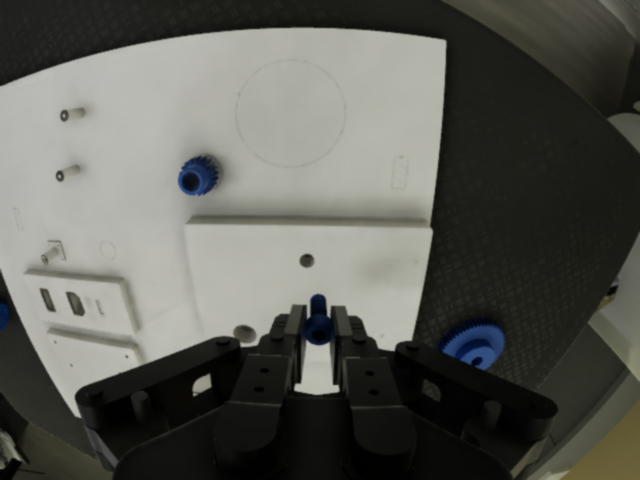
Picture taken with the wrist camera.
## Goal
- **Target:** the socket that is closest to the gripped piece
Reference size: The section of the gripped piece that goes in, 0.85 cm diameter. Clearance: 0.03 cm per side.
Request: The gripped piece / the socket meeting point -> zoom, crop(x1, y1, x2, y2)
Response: crop(260, 240, 370, 350)
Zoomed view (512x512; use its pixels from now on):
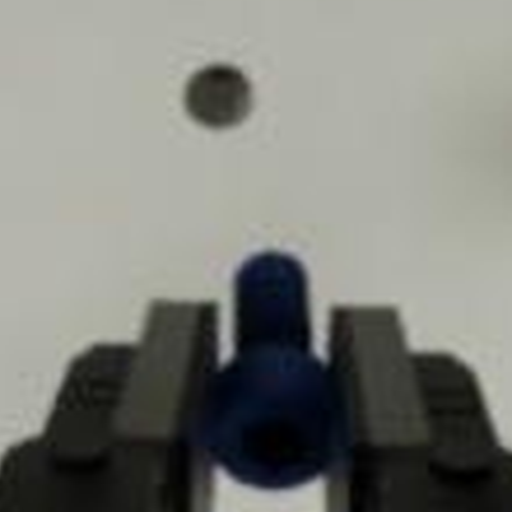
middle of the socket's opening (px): (219, 98)
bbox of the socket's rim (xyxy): [184, 66, 254, 128]
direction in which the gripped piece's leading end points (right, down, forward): [-0.02, -0.40, 0.91]
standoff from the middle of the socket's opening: 32.0 mm
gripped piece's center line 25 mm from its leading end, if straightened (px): (271, 420)
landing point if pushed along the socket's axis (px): (270, 141)
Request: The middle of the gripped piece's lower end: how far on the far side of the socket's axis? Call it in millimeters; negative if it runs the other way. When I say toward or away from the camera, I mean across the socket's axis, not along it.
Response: 6.1
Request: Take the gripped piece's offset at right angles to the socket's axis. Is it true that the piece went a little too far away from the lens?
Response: Yes
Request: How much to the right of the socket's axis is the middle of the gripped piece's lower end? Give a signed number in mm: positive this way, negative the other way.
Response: 6.8
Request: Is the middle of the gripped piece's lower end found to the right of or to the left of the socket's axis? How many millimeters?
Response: right, 6.8 mm
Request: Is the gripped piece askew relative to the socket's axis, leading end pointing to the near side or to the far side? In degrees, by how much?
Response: 0 degrees
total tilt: 1 degree
